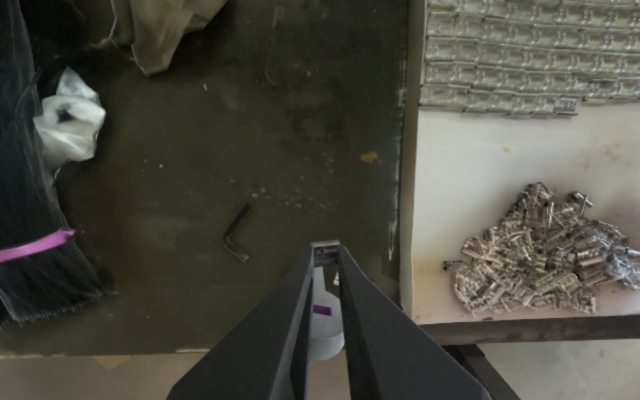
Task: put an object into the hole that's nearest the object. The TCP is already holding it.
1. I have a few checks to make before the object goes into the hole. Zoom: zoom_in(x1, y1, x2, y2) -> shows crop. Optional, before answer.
zoom_in(260, 200, 380, 320)
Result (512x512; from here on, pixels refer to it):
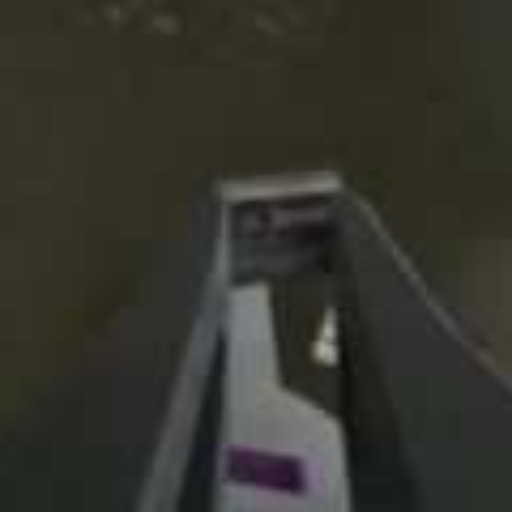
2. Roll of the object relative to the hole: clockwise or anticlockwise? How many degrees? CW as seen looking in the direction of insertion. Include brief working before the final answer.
Across its leading end, its midline runs from [222, 284] to [338, 269]
Matched to the hole, that would run from [221, 278] to [340, 274]
So it's rolled about 10° anticlockwise
Final answer: anticlockwise, 10°
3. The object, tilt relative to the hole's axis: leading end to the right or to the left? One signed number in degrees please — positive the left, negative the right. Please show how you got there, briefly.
Leading end at [280, 276]
10 mm back along its center line: [278, 204]
If it were straight, that would be at [297, 204]
The difference has a component of 18.6 px to the left
At about 7.98 px/mm, that's 18.6 / 7.98 = 2.3 mm
Its back end leans asin(2.3 / 10) = 13° that way, so its leading end points to the right
Final answer: -13
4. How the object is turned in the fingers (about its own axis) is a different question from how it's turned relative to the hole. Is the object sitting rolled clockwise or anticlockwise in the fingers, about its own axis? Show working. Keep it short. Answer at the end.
Across its leading end, its midline runs from [222, 284] to [338, 269]
Square in the fingers, that would run from [221, 277] to [340, 275]
So it's rolled about 11° anticlockwise
Final answer: anticlockwise
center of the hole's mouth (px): [237, 464]
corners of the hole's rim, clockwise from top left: [175, 436], [300, 459], [302, 494], [170, 470]
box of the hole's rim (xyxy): [170, 436, 302, 494]
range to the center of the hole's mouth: 13.2 cm
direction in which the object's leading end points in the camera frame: [0.04, 0.98, 0.22]
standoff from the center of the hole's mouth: 28.1 mm
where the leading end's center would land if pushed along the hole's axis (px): [236, 466]
